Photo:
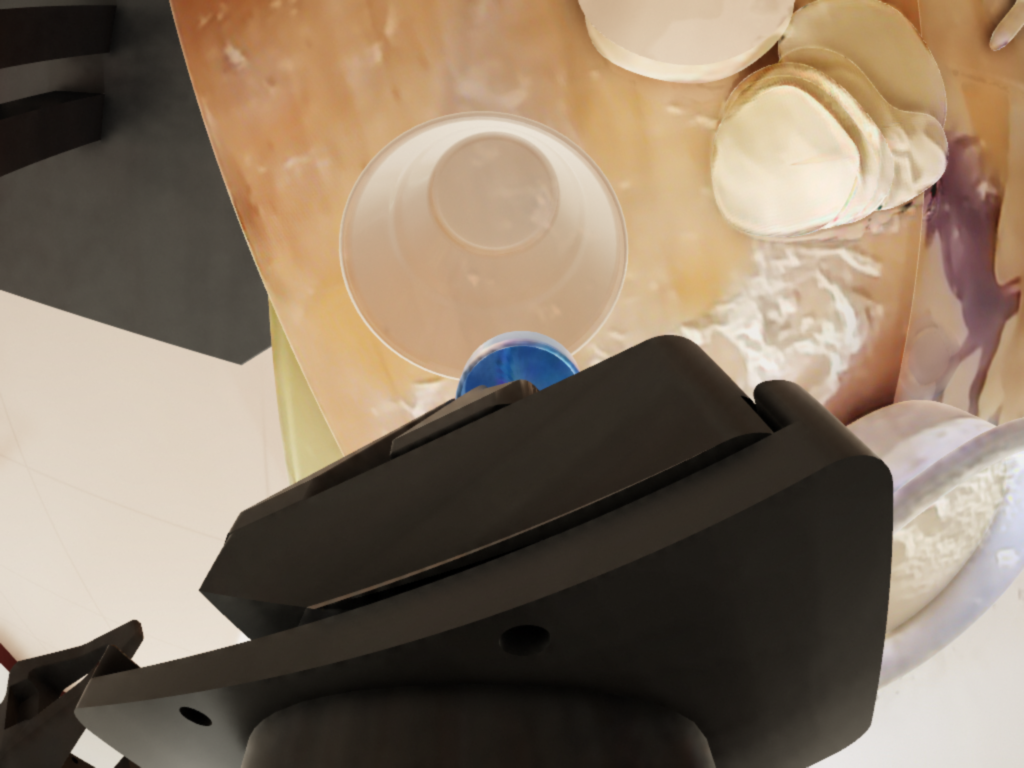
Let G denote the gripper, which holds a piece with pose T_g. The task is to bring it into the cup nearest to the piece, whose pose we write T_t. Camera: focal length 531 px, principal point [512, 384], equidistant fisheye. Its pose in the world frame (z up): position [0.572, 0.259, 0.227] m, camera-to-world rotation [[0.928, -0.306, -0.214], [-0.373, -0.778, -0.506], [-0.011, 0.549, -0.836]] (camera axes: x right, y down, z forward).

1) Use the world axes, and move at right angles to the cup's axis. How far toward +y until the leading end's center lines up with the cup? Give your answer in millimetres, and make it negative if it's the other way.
36.2

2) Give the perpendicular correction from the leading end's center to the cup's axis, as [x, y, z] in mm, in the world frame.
[3.3, 36.2, 0.0]

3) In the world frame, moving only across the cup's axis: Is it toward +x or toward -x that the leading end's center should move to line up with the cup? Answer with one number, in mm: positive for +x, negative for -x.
3.3

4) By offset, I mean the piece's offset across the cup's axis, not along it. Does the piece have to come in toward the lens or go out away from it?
in

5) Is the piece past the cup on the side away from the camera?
Yes

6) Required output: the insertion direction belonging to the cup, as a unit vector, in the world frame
[0.00, 0.00, -1.00]

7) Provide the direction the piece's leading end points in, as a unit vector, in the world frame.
[-0.10, -0.26, -0.96]

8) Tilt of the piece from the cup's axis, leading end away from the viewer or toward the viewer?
Away

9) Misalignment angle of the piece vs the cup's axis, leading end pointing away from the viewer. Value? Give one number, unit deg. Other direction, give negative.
16
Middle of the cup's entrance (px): [481, 259]
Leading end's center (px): [521, 390]
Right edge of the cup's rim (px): [622, 270]
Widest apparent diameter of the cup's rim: 282 px
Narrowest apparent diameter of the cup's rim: 262 px
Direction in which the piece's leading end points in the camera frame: [0.02, -0.30, 0.95]
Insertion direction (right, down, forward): [0.01, -0.55, 0.84]
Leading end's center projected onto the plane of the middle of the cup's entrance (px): [521, 377]
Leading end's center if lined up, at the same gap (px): [479, 269]
